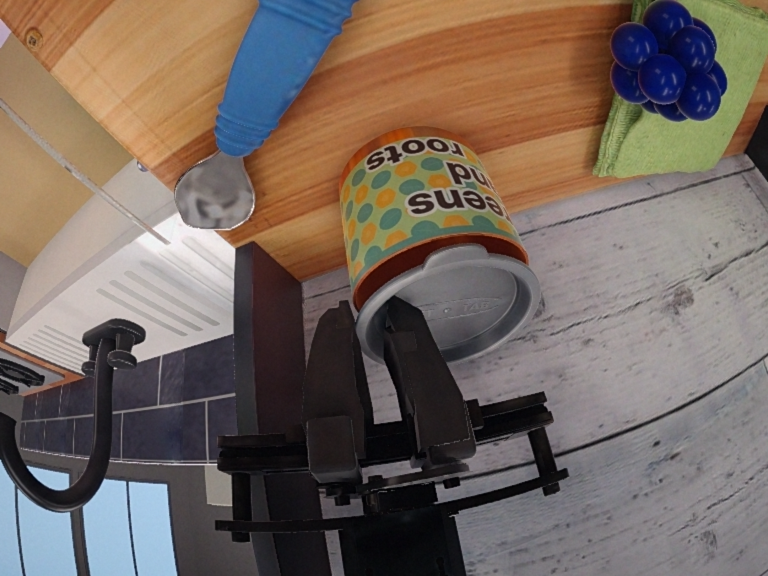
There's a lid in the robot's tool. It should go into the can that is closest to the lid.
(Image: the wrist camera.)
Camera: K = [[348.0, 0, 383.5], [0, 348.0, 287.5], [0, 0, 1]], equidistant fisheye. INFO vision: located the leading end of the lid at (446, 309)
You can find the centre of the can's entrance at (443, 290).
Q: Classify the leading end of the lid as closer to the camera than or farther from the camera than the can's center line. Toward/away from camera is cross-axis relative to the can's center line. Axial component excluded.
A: Farther

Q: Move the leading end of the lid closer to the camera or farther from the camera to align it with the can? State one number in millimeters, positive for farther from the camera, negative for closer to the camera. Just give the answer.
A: -4

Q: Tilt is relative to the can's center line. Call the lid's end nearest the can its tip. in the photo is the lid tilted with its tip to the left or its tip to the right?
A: left

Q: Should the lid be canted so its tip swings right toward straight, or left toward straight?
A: Right

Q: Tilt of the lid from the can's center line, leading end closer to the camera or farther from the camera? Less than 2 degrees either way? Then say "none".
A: Farther

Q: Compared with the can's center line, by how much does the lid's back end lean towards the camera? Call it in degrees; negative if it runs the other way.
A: 9
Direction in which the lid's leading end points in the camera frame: [-0.14, -0.76, 0.63]
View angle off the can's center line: 63 degrees
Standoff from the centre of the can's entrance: 6 mm
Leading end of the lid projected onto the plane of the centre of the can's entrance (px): (443, 295)
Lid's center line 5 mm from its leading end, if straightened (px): (450, 322)
